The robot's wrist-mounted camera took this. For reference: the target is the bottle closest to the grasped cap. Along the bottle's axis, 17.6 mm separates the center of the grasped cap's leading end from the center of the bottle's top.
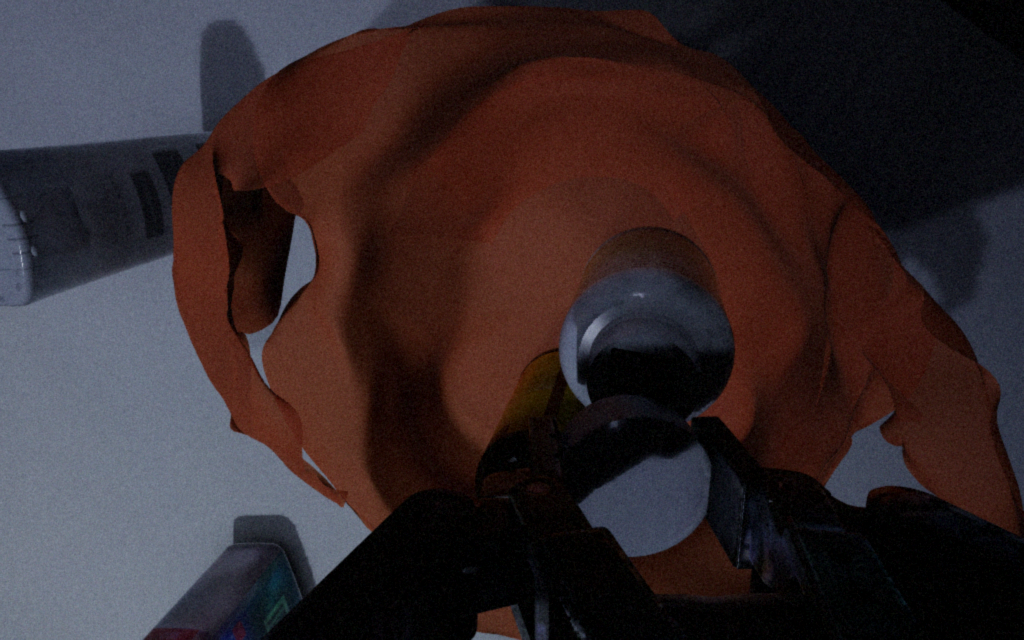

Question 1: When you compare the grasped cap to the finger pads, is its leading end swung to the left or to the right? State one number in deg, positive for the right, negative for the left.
0
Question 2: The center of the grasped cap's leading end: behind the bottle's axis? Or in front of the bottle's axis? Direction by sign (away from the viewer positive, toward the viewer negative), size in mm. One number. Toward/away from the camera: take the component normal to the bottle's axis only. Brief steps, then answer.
Leading end at [622, 456], bottle at [642, 386]
Gap along the axis ≈ 17.6 mm
Pushed straight on, it lands at [625, 424]
Its miss has a component of 39.1 px away from the viewer
Scale that way ≈ 3.02 px/mm
Offset = 39.1 / 3.02 = 12.9 mm
Answer: +12.9
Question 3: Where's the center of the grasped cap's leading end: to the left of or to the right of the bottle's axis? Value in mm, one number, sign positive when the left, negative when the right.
+3.9
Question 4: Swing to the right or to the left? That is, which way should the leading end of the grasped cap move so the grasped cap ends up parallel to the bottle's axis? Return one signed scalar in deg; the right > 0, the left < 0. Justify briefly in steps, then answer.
Leading end at [622, 456]
10 mm back along its center line: [630, 476]
If it were straight, that would be at [620, 478]
The difference has a component of 8.9 px to the right
At about 3.98 px/mm, that's 8.9 / 3.98 = 2.2 mm
Its rear end leans asin(2.2 / 10) = 13° that way, so its leading end points to the left
Answer: +13
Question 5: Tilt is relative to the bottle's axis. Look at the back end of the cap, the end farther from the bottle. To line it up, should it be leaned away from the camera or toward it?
Away
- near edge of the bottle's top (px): [646, 334]
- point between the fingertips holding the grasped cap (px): [620, 449]
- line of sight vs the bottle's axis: 26°
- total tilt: 14°
